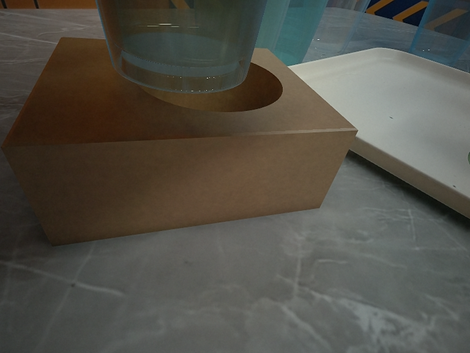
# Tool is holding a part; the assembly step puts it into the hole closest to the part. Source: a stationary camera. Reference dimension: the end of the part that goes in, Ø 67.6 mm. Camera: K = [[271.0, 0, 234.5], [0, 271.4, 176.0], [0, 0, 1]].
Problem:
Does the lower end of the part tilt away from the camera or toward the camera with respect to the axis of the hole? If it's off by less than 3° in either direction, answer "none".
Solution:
none

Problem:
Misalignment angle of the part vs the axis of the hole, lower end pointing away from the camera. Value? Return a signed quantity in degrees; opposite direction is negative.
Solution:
-1

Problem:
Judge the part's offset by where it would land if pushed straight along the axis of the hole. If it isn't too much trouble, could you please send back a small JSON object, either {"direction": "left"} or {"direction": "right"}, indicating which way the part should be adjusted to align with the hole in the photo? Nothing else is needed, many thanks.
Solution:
{"direction": "right"}

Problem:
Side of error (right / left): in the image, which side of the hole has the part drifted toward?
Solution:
Left

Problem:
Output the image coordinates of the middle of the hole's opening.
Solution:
[210, 76]

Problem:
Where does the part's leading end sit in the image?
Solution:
[182, 67]

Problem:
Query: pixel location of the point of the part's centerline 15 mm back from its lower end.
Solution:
[183, 31]

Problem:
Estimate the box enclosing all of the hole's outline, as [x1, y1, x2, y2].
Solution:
[133, 51, 282, 112]

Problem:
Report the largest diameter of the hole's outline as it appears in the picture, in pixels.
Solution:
151

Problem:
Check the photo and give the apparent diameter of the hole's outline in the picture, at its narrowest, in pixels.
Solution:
58

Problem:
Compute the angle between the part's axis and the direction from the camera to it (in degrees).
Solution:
71

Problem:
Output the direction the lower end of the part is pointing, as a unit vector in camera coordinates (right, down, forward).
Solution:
[-0.14, 0.76, 0.63]

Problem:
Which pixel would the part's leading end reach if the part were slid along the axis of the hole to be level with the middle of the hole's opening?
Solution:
[182, 72]

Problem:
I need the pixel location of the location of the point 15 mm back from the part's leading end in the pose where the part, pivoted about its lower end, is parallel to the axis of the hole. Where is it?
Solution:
[182, 31]

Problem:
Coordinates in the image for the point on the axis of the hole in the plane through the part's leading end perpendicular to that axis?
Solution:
[211, 70]

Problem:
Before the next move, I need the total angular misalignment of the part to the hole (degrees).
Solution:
1
